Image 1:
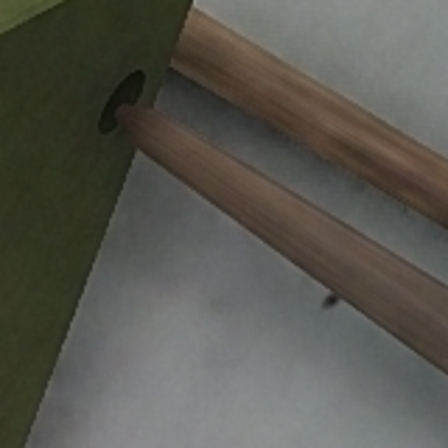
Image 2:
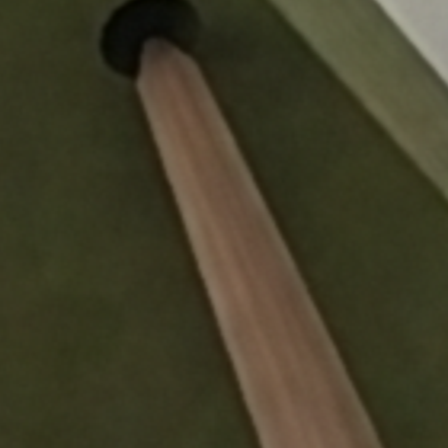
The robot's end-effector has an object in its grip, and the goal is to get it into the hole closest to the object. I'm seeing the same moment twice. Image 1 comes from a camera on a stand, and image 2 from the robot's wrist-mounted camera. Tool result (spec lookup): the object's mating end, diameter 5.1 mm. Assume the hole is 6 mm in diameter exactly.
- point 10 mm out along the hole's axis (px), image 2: (203, 140)
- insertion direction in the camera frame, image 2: [-0.34, -0.70, 0.62]
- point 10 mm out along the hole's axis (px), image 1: (221, 164)
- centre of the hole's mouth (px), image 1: (121, 102)

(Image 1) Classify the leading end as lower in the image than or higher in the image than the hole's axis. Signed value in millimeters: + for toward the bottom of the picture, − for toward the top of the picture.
1

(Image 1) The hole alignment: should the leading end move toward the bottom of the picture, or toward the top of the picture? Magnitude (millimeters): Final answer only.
up, 1 mm
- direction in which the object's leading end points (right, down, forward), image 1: [-0.68, -0.55, 0.49]
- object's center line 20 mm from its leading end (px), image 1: (318, 243)
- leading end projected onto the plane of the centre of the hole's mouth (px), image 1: (118, 109)

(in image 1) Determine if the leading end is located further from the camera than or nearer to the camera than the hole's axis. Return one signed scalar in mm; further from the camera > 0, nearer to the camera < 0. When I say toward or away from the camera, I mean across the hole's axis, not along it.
0
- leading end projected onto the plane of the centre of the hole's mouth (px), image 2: (153, 44)
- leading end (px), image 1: (119, 110)

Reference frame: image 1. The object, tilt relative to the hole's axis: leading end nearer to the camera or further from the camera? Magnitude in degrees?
further, 2°

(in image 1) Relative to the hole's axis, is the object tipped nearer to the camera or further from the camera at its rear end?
nearer

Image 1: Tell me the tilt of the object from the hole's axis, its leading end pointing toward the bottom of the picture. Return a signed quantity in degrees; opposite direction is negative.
-1
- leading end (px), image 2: (154, 45)
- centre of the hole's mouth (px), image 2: (150, 35)

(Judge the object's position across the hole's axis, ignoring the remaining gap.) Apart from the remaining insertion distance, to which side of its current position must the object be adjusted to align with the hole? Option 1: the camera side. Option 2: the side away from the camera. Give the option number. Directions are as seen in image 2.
1

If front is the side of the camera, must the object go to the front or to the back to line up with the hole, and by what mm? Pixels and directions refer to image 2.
To the front, 1 mm.
